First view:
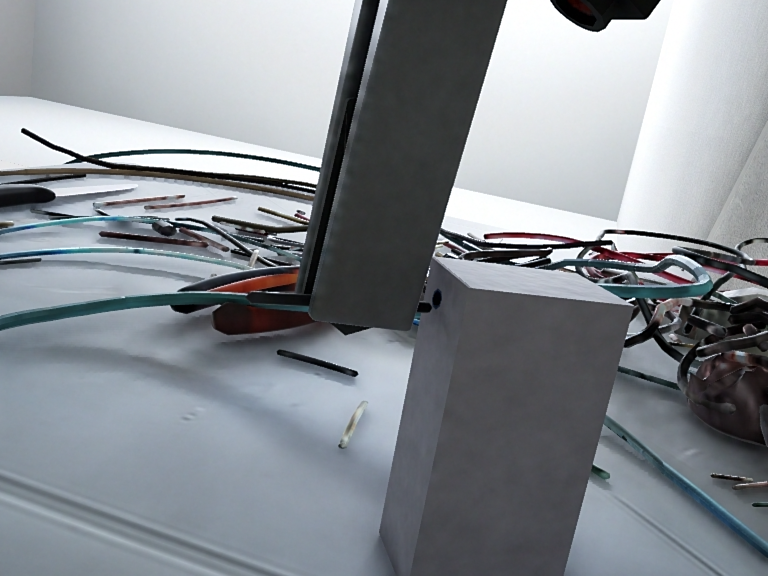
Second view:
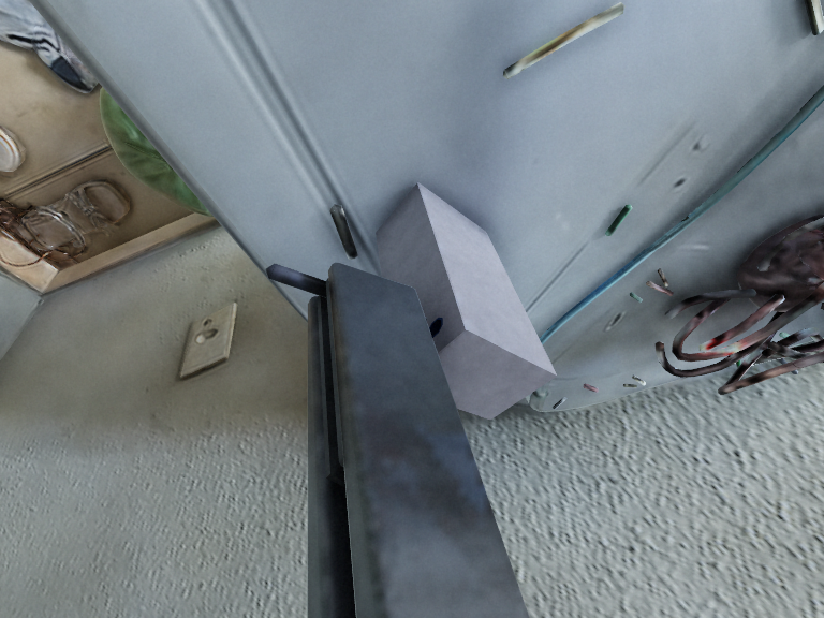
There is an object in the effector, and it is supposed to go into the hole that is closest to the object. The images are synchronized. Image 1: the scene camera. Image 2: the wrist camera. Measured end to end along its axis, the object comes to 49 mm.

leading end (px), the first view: (432, 307)
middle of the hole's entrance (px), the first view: (436, 298)
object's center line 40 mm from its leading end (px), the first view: (280, 299)
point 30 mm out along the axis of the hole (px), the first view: (323, 287)
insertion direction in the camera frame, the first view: [0.96, 0.10, 0.27]
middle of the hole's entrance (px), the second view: (435, 327)
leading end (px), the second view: (427, 324)
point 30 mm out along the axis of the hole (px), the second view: (350, 287)
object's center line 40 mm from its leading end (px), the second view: (299, 280)
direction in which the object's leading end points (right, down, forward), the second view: [0.83, 0.30, 0.47]
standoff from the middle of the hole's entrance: 1 mm
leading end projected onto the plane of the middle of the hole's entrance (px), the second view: (430, 326)
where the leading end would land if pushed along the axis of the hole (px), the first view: (437, 308)
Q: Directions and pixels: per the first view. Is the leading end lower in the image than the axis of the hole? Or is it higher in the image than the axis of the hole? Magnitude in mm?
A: lower, 2 mm
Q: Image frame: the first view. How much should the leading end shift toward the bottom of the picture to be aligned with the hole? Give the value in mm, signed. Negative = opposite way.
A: -2
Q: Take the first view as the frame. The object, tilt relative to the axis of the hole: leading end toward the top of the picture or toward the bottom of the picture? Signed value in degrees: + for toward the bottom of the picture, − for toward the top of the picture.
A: -2
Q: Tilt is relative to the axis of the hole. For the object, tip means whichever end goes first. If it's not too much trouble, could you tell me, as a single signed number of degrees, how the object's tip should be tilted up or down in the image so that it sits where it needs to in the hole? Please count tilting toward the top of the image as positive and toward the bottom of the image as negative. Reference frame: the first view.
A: -2°
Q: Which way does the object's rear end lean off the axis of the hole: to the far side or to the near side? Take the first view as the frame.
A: near side
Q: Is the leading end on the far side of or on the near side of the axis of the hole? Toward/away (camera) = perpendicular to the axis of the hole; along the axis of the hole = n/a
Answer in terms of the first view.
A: near side
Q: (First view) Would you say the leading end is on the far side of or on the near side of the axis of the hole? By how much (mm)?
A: near side, 1 mm
